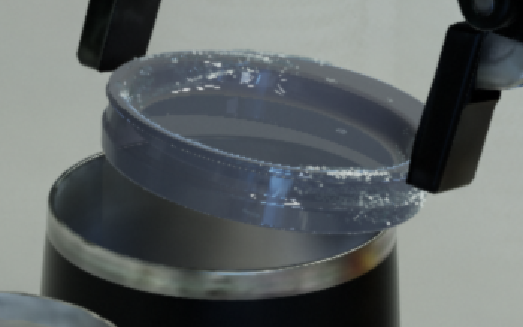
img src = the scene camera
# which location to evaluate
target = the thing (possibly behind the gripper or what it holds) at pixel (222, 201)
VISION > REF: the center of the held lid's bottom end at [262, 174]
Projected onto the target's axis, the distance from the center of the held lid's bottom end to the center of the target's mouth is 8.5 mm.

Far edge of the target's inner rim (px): [224, 137]
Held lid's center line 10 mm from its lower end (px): [270, 132]
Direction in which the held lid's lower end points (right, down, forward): [-0.18, 0.93, 0.32]
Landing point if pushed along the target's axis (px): [261, 209]
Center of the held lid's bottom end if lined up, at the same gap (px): [223, 166]

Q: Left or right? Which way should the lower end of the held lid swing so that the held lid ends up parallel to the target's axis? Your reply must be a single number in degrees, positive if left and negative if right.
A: -9

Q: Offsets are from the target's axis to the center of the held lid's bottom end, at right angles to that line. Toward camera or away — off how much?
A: 4 mm toward the camera.

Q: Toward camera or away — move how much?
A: 4 mm away from the camera.

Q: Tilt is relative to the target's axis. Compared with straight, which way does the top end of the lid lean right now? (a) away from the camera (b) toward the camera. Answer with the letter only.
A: a

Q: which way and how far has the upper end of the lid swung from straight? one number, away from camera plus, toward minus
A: +3°
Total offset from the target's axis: 10 mm
